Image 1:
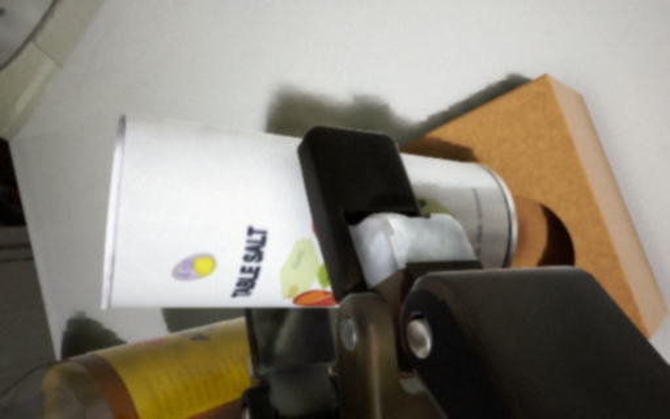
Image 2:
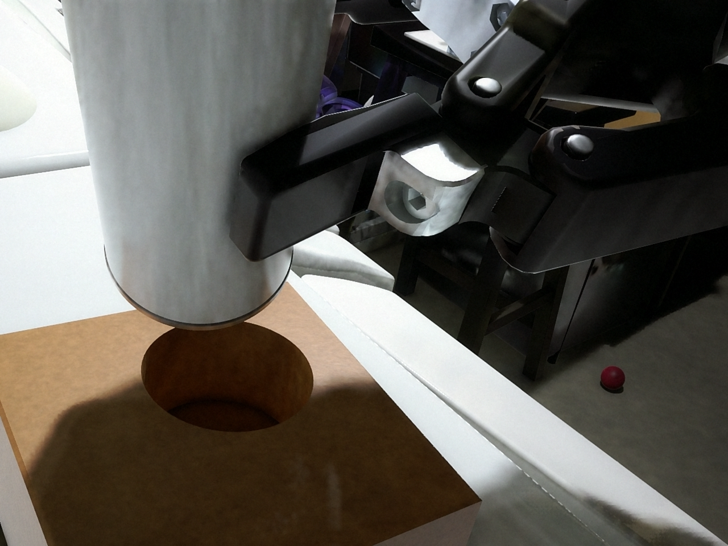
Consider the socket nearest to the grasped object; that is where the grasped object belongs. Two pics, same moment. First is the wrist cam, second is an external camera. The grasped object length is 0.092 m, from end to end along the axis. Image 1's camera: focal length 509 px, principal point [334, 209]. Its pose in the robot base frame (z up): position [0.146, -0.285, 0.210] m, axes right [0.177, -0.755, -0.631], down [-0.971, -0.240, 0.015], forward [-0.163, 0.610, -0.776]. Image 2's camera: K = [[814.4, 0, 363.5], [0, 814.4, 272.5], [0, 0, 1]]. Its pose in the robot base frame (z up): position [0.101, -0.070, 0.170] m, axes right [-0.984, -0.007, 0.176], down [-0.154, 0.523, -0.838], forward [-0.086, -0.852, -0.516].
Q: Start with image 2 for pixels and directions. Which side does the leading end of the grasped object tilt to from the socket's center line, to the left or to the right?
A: right

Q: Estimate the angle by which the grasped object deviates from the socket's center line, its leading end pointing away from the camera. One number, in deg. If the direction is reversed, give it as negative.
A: 27
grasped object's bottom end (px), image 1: [463, 234]
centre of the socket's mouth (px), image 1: [506, 256]
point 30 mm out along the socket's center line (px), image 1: [468, 266]
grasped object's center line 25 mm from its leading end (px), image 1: [387, 228]
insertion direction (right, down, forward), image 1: [0.63, -0.02, 0.78]
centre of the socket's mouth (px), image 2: [229, 370]
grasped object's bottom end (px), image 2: [200, 247]
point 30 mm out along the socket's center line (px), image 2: [240, 268]
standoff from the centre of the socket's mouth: 34.7 mm
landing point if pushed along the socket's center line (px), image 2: [190, 369]
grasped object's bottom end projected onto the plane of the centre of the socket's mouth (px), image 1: [508, 229]

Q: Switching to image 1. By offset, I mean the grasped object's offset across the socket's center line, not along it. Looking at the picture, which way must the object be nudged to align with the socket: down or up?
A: Down

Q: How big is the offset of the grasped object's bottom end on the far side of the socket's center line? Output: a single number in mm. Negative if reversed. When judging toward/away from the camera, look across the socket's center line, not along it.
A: -2.7

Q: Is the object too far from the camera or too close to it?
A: Too close to the camera, by 2.7 mm.
